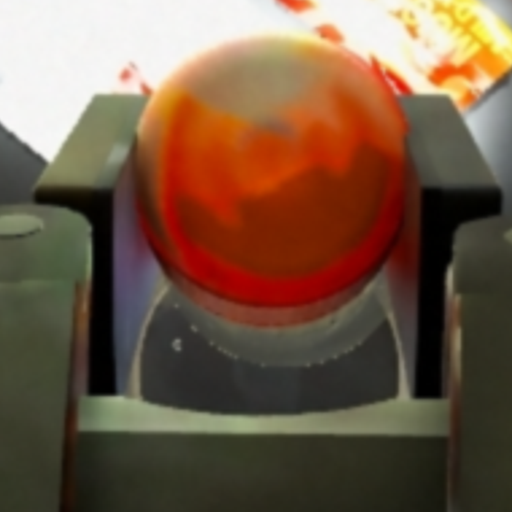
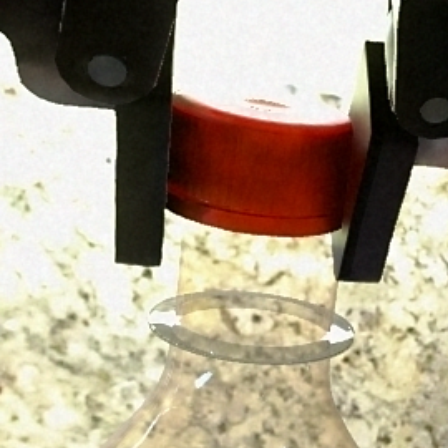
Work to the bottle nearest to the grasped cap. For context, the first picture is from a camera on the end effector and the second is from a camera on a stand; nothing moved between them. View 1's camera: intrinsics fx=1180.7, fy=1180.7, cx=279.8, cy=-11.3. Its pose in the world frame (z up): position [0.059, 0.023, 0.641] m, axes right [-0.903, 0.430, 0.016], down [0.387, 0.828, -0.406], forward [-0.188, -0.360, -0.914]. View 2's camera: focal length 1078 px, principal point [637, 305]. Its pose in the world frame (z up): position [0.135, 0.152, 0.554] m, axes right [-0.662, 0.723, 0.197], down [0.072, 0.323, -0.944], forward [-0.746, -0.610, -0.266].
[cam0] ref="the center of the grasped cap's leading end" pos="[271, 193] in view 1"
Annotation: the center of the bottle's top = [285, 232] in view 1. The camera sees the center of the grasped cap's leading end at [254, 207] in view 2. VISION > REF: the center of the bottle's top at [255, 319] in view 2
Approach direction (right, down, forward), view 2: [-0.20, 0.94, 0.27]
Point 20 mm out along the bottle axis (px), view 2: [267, 204]
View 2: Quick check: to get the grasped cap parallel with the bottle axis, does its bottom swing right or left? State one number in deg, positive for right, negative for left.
0
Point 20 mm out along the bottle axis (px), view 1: [289, 193]
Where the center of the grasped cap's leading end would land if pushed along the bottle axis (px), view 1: [270, 230]
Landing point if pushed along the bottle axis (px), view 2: [242, 318]
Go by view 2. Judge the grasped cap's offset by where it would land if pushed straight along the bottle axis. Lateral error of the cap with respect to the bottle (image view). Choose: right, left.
Left
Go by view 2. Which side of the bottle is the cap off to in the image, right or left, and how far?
Left, 2.0 mm
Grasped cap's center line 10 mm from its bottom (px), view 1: [272, 174]
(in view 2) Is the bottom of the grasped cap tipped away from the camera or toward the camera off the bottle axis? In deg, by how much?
3° away
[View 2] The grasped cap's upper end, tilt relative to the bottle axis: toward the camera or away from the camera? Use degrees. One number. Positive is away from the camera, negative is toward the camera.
-3
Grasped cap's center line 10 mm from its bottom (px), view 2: [261, 147]
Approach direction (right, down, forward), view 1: [-0.02, 0.41, 0.91]
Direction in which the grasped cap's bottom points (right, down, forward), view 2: [-0.22, 0.92, 0.31]
